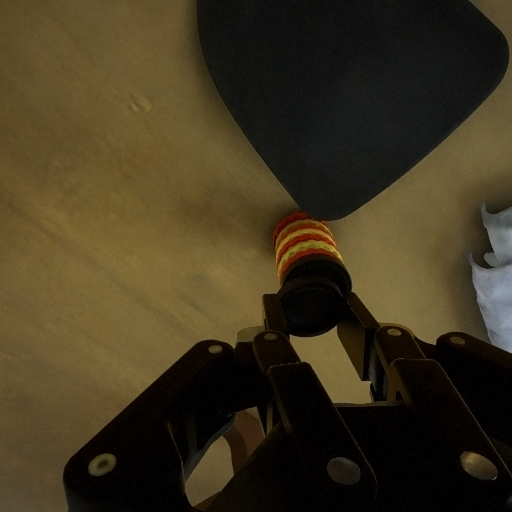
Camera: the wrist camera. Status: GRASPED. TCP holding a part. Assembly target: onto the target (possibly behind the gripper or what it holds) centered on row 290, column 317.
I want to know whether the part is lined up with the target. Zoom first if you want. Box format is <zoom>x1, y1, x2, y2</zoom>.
<zoom>240, 230, 390, 380</zoom>
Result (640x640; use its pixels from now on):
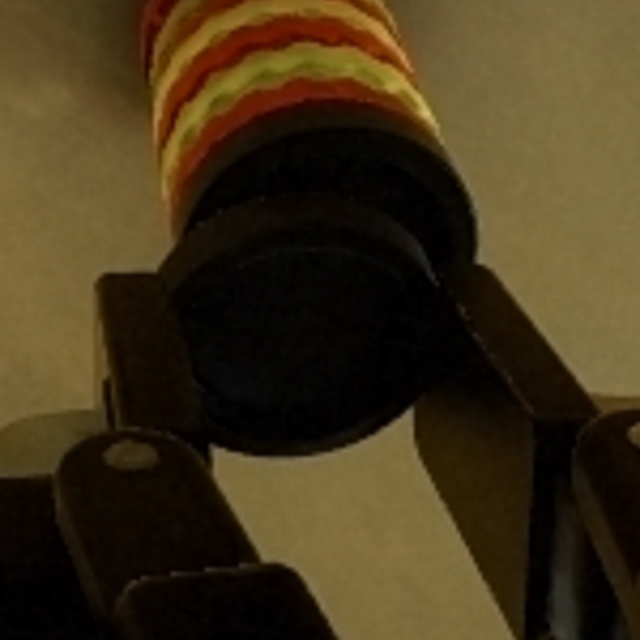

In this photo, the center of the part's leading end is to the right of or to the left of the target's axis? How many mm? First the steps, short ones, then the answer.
Leading end at [287, 310], target at [329, 259]
Gap along the axis ≈ 2.2 mm
Pushed straight on, it lands at [284, 298]
Its miss has a component of 53.4 px to the left
Scale that way ≈ 9.45 px/mm
Offset = 53.4 / 9.45 = 5.7 mm
Final answer: Left, 5.7 mm

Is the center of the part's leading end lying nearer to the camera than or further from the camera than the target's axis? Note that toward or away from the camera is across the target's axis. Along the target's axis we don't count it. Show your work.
Leading end at [287, 310], target at [329, 259]
Gap along the axis ≈ 2.2 mm
Pushed straight on, it lands at [284, 298]
Its miss has a component of 25.0 px further from the camera
Scale that way ≈ 7.63 px/mm
Offset = 25.0 / 7.63 = 3.3 mm
Final answer: Further

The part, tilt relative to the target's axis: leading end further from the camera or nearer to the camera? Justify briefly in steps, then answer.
If it were straight, the part would be seen about 37° from end-on
It's seen about 40° from end-on
Its tail end leans 40 - 37 = 3° further from the camera, so its leading end points nearer to the camera
Final answer: Nearer
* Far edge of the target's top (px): [361, 374]
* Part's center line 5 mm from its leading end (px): [296, 340]
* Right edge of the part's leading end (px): [430, 270]
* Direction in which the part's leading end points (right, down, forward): [-0.06, -0.53, 0.85]
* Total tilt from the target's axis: 3°
